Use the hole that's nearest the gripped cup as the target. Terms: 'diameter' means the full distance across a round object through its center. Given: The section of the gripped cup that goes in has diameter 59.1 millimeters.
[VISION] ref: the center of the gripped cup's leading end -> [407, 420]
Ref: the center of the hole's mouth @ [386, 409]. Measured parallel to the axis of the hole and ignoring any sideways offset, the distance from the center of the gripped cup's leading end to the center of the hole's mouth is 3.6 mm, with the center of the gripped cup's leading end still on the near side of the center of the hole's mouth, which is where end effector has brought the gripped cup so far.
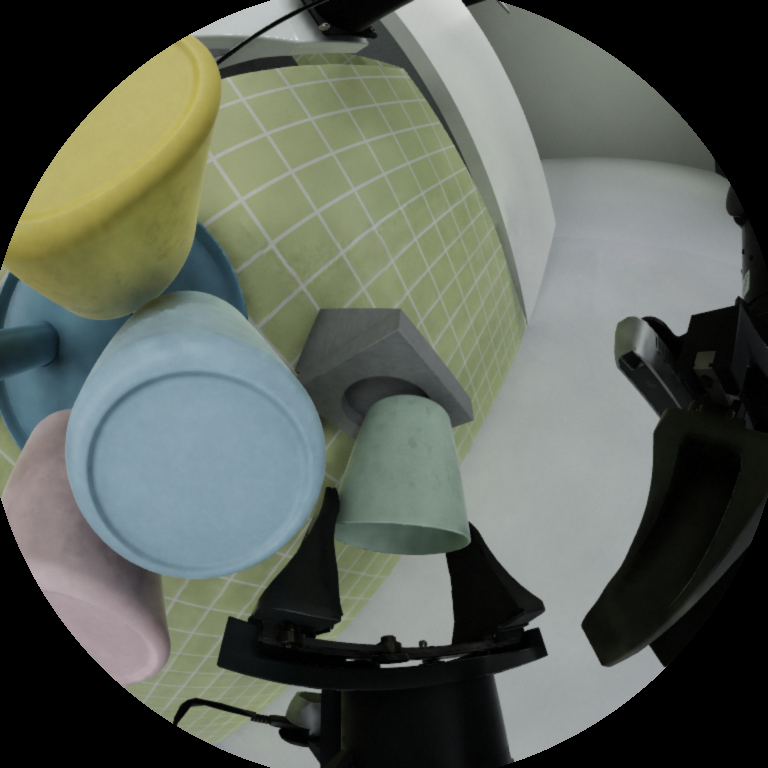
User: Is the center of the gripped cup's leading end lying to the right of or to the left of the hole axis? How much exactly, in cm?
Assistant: right, 1.49 cm
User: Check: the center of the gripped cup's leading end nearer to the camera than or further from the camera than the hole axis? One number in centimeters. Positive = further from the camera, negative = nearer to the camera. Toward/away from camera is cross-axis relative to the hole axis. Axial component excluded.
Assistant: 0.55
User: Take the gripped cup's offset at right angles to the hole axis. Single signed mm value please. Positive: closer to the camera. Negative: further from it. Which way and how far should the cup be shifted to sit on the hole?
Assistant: 5.5
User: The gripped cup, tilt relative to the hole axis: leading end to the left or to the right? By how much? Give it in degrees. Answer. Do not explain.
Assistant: 0°
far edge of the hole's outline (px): [385, 434]
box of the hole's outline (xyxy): [341, 376, 432, 434]
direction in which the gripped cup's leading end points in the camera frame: [0.11, -0.71, 0.70]
